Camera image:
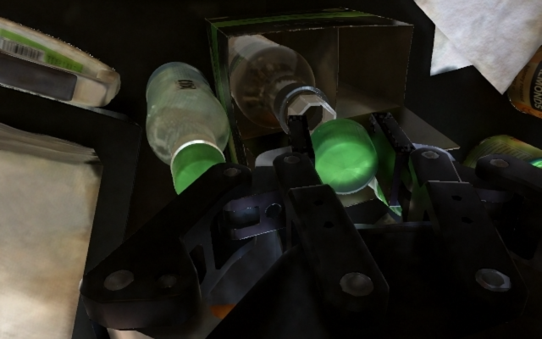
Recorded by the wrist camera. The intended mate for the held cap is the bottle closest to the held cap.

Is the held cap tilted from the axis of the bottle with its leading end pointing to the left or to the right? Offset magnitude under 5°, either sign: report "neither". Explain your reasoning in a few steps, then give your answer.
Leading end at [338, 146]
10 mm back along its center line: [342, 159]
If it were straight, that would be at [349, 156]
The difference has a component of 5.9 px to the left
At about 2.39 px/mm, that's 5.9 / 2.39 = 2.5 mm
Its back end leans asin(2.5 / 10) = 14° that way, so its leading end points to the right
=> right
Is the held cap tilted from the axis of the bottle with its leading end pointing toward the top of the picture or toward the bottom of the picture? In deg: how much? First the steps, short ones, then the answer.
Leading end at [338, 146]
10 mm back along its center line: [342, 159]
If it were straight, that would be at [349, 156]
The difference has a component of 2.8 px toward the bottom of the picture
At about 2.38 px/mm, that's 2.8 / 2.38 = 1.2 mm
Its back end leans asin(1.2 / 10) = 7° that way, so its leading end points toward the top of the picture
=> 7° up
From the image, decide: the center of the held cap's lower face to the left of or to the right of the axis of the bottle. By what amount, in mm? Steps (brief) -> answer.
Leading end at [338, 146], bottle at [316, 123]
Gap along the axis ≈ 23.7 mm
Pushed straight on, it lands at [317, 128]
Its miss has a component of 1.5 px to the right
Scale that way ≈ 2.06 px/mm
Offset = 1.5 / 2.06 = 0.7 mm
=> 0.7 mm right
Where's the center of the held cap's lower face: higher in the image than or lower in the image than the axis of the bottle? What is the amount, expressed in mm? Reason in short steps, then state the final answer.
Leading end at [338, 146], bottle at [316, 123]
Gap along the axis ≈ 23.7 mm
Pushed straight on, it lands at [317, 128]
Its miss has a component of 5.0 px toward the bottom of the picture
Scale that way ≈ 2.08 px/mm
Offset = 5.0 / 2.08 = 2.4 mm
=> 2.4 mm lower
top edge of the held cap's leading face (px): [341, 118]
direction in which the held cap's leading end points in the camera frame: [-0.02, -0.53, 0.85]
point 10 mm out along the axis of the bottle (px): [324, 130]
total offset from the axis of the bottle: 2.5 mm
